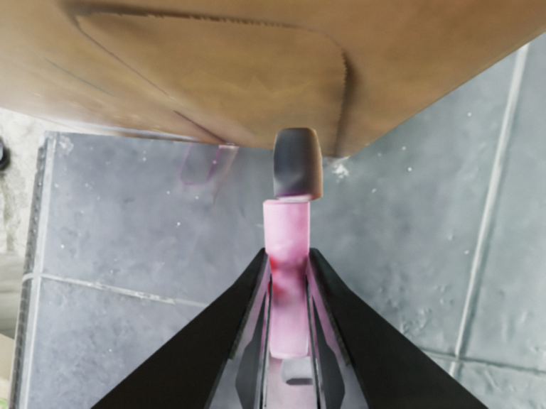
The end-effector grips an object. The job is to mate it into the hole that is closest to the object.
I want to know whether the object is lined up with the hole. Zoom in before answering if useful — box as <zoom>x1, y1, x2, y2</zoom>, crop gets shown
<zoom>190, 199, 400, 409</zoom>
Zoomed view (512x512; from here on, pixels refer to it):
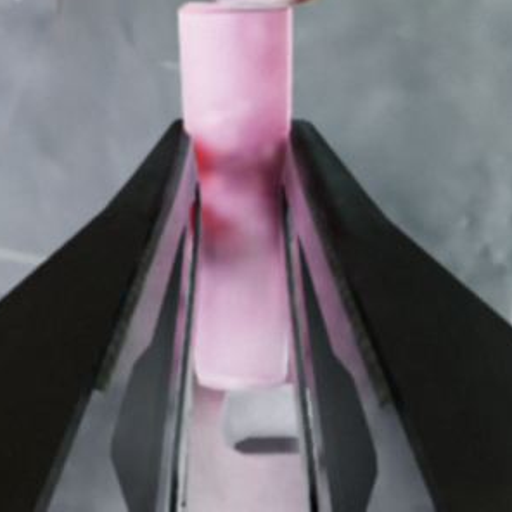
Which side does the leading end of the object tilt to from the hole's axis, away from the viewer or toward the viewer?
toward
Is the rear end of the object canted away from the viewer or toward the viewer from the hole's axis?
away
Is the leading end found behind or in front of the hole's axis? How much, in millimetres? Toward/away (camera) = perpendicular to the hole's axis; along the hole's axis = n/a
7.9 mm behind
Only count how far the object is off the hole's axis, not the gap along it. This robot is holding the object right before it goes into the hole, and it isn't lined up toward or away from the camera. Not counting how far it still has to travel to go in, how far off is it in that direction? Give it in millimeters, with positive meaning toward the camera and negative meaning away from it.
-7.9 mm
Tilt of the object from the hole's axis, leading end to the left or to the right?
left
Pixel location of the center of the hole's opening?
(269, 417)
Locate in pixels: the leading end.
(240, 368)
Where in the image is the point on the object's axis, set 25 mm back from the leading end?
(239, 279)
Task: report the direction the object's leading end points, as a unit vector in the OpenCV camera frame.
[0.04, 0.96, 0.29]
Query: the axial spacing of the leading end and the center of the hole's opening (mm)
5.4
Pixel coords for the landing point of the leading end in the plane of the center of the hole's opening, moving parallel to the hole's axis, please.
(242, 379)
